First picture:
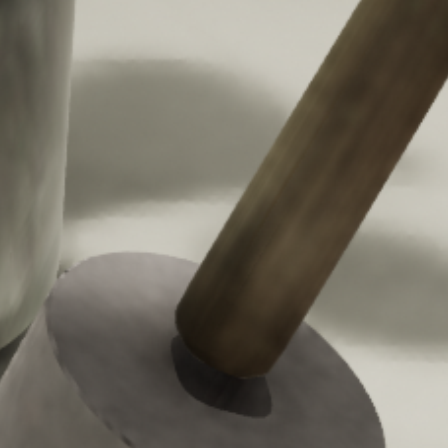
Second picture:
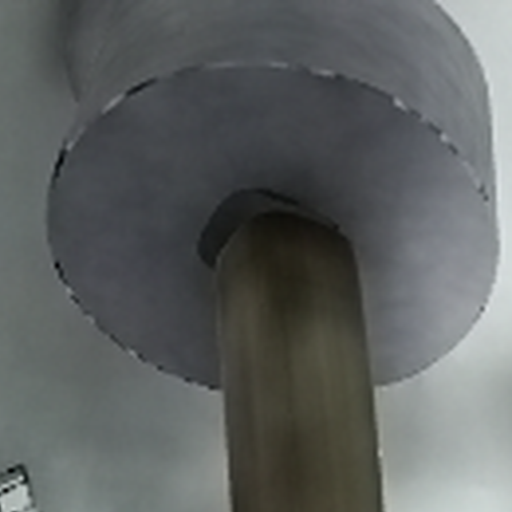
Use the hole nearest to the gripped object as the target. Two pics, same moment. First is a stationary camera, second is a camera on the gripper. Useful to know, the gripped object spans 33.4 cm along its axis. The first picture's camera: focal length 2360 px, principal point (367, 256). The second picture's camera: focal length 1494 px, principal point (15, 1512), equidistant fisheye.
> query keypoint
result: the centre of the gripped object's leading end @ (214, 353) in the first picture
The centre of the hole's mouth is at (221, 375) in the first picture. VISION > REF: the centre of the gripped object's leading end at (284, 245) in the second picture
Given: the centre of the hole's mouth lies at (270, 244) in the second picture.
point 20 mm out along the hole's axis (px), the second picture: (260, 313)
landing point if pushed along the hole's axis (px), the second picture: (286, 234)
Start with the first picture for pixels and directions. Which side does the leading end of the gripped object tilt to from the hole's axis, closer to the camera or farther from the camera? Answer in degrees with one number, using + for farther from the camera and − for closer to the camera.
-11
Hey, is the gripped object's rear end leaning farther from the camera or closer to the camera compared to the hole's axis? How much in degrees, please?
11 deg farther
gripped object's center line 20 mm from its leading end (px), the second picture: (292, 332)
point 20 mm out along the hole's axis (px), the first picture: (272, 292)
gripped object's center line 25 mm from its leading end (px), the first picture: (283, 238)
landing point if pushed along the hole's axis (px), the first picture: (205, 367)
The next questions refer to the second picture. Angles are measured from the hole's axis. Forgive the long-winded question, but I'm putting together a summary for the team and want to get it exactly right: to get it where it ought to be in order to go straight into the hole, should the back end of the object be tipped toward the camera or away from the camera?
Toward
